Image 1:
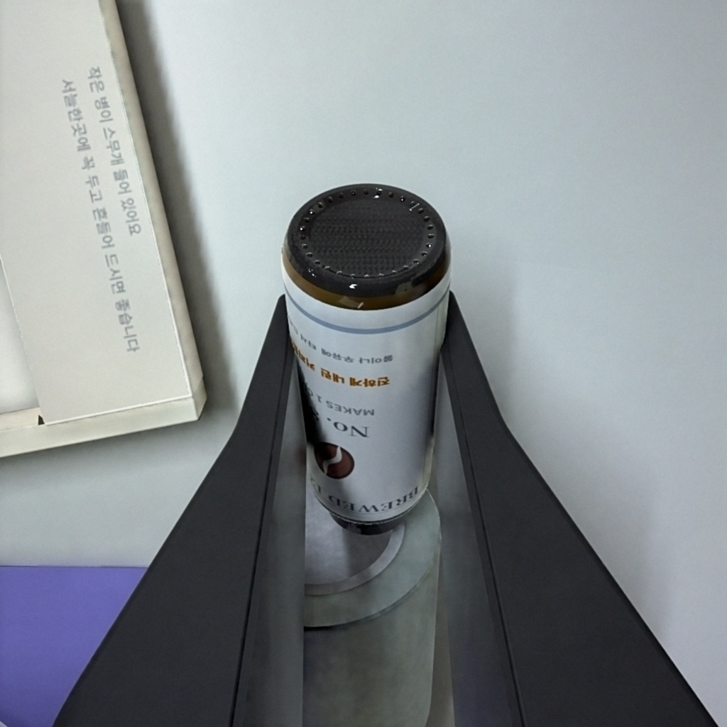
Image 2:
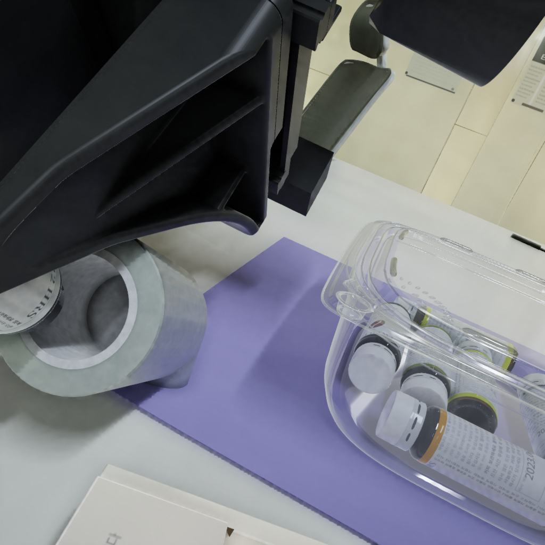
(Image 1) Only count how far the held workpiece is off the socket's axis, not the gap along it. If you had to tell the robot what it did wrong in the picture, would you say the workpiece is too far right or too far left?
I'd say it's too far right.
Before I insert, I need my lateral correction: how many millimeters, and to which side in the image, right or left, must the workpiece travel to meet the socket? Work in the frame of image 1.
10.3 mm, left
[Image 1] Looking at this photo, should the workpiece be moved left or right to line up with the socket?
It should be moved left.
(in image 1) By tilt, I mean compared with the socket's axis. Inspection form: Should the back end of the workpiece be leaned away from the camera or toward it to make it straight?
The back end should be leaned 13° away from the camera.
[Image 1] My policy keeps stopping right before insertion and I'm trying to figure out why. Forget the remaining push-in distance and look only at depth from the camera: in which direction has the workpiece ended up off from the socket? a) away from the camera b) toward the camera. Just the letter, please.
a
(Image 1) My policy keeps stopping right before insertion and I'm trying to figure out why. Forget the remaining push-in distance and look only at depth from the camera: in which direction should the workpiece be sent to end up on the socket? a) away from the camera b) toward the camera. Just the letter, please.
b
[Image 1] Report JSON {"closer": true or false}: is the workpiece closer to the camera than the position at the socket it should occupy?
{"closer": false}
